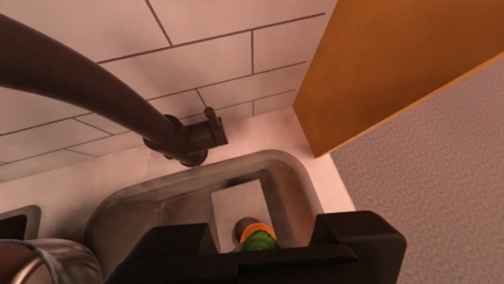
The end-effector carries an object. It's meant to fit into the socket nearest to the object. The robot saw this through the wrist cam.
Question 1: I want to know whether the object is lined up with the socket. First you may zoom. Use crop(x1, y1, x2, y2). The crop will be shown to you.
crop(210, 184, 310, 284)
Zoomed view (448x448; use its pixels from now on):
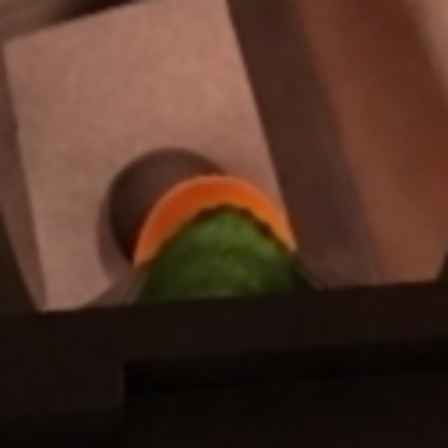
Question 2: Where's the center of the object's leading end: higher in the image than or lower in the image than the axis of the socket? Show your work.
Leading end at x=215, y=260, socket at x=171, y=231
Gap along the axis ≈ 8.4 mm
Pushed straight in, it lands at x=214, y=250
Its miss has a component of 19.1 px toward the bottom of the picture
Scale that way ≈ 4.55 px/mm
Offset = 19.1 / 4.55 = 4.2 mm
=> lower
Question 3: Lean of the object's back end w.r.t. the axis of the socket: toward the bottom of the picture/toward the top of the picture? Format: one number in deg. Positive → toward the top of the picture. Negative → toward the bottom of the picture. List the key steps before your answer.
Leading end at x=215, y=260
30 mm back along its center line: x=217, y=290
If it were straight, that would be at x=218, y=307
The difference has a component of 16.7 px toward the top of the picture
At about 5.95 px/mm, that's 16.7 / 5.95 = 2.8 mm
Its back end leans asin(2.8 / 30) = 5° that way, so its leading end points toward the bottom of the picture
=> +5
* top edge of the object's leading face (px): x=214, y=173
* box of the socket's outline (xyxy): [96, 147, 246, 320]
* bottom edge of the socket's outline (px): x=170, y=321
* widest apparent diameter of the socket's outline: 173 px
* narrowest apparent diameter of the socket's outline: 149 px
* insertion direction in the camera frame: [0.02, 0.33, 0.95]
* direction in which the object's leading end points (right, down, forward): [0.02, 0.41, 0.91]
